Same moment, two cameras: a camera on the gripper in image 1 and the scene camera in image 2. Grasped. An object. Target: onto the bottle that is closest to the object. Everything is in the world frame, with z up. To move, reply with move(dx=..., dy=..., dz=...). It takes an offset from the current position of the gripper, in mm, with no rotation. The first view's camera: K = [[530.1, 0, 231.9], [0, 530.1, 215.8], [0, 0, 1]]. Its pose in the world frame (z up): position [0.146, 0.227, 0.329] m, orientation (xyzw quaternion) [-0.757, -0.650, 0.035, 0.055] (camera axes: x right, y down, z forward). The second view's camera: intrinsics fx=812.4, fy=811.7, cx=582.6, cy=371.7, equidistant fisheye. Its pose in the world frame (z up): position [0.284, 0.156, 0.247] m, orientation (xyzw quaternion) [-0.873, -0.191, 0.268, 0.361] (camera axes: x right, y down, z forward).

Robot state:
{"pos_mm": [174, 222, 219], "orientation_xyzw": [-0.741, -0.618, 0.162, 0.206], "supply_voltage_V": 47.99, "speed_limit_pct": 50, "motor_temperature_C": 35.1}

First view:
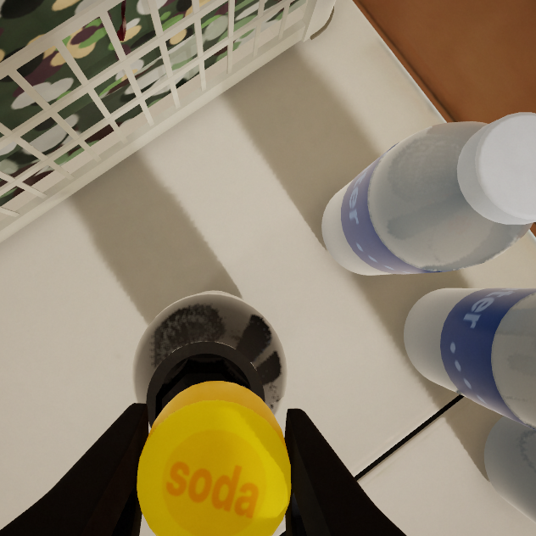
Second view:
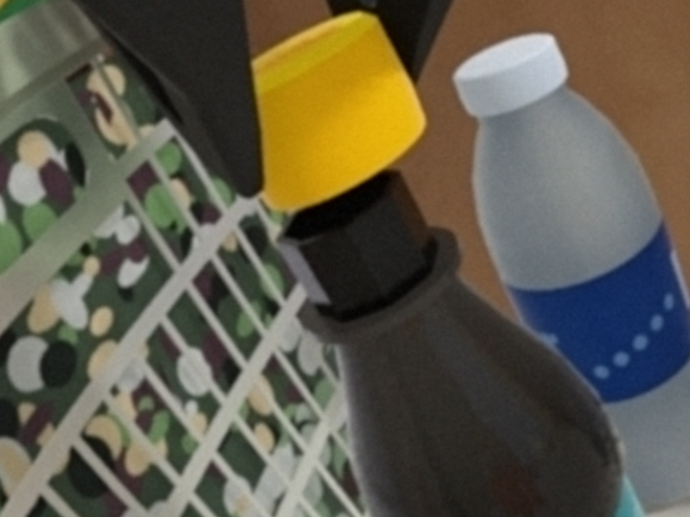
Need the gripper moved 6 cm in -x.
move(dx=-60, dy=0, dz=0)
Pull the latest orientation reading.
[-0.741, -0.618, 0.162, 0.206]
